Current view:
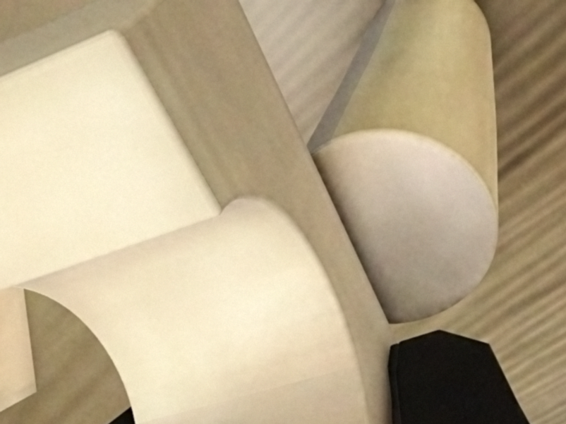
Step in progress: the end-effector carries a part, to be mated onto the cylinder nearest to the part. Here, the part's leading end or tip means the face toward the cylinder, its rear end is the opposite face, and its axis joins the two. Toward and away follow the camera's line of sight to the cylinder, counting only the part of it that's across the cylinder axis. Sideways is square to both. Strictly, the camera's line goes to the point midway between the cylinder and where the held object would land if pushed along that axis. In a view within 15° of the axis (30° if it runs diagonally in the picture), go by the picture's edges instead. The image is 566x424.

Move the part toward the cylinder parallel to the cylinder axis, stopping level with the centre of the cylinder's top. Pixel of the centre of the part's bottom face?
(238,220)
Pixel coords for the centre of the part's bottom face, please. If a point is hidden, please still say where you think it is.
(230,235)
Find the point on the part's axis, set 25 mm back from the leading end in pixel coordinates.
(179,367)
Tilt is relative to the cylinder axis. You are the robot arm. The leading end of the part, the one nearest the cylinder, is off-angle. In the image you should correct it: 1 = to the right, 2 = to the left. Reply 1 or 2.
1
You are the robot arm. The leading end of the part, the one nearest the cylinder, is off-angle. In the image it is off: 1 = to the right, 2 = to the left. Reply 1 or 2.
2
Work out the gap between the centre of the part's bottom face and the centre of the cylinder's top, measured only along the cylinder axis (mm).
4 mm
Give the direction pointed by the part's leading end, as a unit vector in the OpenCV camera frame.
[0.04, -0.56, 0.82]
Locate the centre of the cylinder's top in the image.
(384,238)
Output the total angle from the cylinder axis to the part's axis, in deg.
6°
